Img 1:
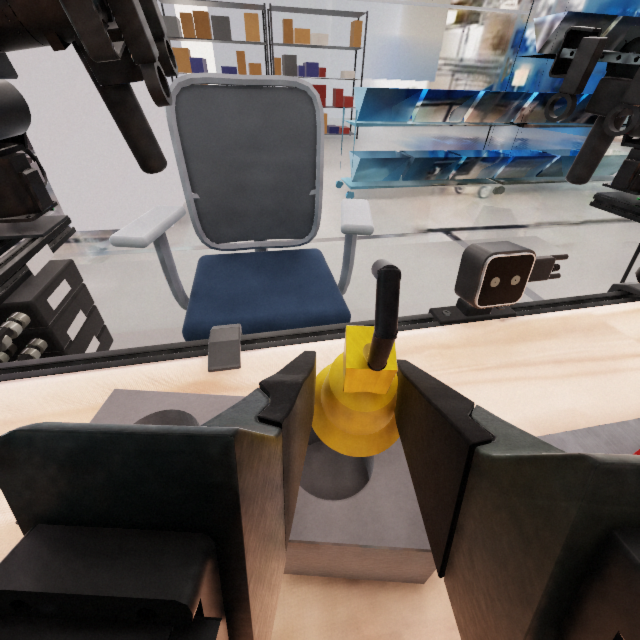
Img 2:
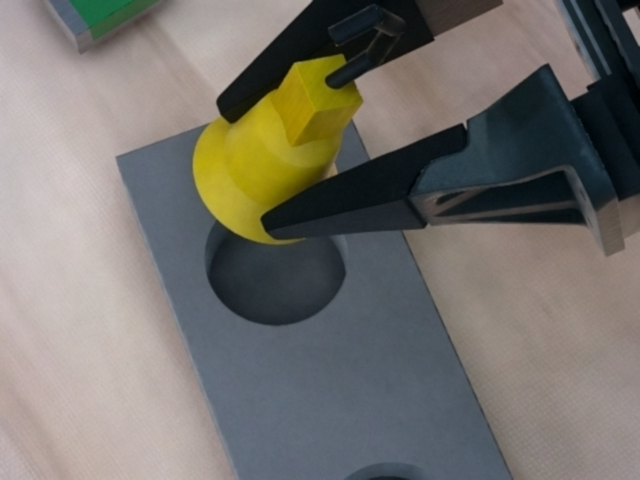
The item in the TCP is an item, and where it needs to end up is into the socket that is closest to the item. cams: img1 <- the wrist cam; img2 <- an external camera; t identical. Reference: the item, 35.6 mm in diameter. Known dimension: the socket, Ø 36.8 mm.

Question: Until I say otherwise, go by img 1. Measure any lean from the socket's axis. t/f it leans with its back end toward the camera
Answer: true
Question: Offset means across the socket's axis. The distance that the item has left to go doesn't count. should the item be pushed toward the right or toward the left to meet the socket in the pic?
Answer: toward the left
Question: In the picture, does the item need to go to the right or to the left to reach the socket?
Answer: It needs to go to the left.
